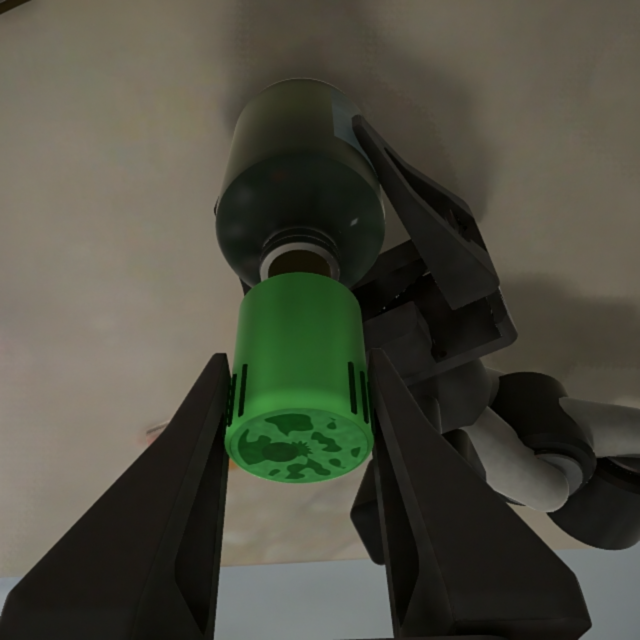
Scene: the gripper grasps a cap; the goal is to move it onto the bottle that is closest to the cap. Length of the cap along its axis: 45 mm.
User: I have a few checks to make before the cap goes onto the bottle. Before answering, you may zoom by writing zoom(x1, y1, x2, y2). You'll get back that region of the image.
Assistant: zoom(110, 130, 460, 480)
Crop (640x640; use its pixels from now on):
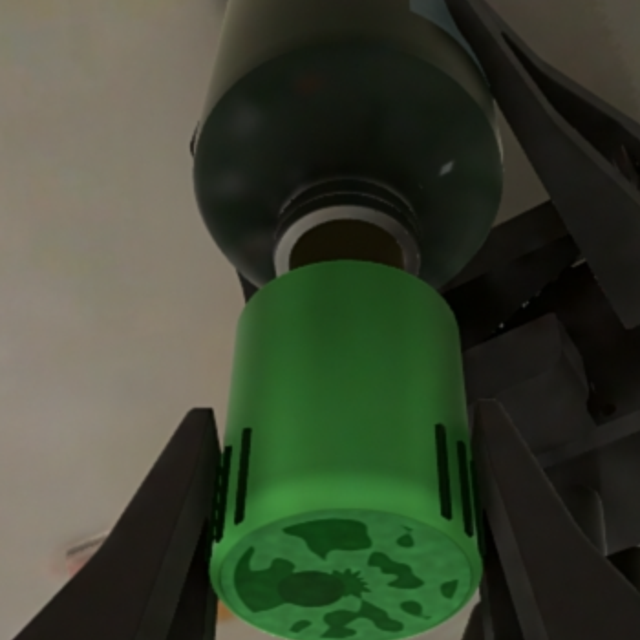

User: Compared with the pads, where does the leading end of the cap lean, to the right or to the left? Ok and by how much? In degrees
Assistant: 0°

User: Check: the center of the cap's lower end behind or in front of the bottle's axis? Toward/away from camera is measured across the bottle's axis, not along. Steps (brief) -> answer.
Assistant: Leading end at (347, 342), bottle at (347, 269)
Gap along the axis ≈ 17.4 mm
Pushed straight on, it lands at (348, 278)
Its miss has a component of 9.0 px away from the viewer
Scale that way ≈ 4.57 px/mm
Offset = 9.0 / 4.57 = 2.0 mm
So: behind

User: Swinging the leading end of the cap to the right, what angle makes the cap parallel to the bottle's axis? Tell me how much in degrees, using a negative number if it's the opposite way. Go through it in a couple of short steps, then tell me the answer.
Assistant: Leading end at (347, 342)
30 mm back along its center line: (346, 491)
If it were straight, that would be at (345, 479)
The difference has a component of 1.7 px to the right
At about 6.99 px/mm, that's 1.7 / 6.99 = 0.2 mm
Its back end leans asin(0.2 / 30) = 0° that way
So: 0

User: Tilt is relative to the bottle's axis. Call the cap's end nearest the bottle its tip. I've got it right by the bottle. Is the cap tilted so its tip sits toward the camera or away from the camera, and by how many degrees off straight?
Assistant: Tip toward the camera, 5°

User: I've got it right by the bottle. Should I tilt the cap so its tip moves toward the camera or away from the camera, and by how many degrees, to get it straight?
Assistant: Tip away from the camera, 5°
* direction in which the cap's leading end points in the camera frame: [-0.02, -0.72, 0.70]
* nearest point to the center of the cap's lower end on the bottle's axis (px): (346, 333)
